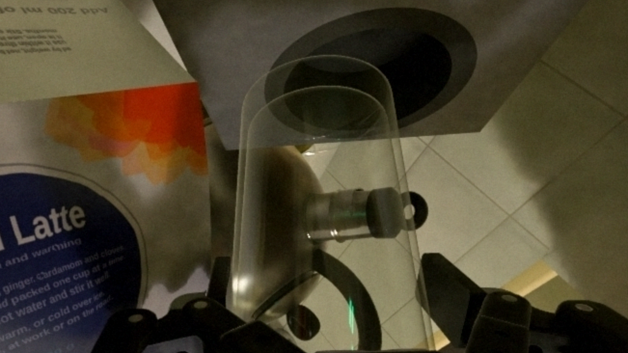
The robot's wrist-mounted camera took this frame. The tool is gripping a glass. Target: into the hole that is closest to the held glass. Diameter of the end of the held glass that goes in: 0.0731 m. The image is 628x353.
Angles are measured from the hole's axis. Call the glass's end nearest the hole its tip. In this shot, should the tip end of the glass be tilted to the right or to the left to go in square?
It should be tilted to the right.
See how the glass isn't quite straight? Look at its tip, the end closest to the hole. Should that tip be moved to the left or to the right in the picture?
Right
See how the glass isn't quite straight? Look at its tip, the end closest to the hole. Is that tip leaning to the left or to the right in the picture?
Left
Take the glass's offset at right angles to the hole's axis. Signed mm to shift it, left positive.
-22.8 mm
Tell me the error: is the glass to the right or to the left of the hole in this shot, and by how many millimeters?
To the left, 22.8 millimeters
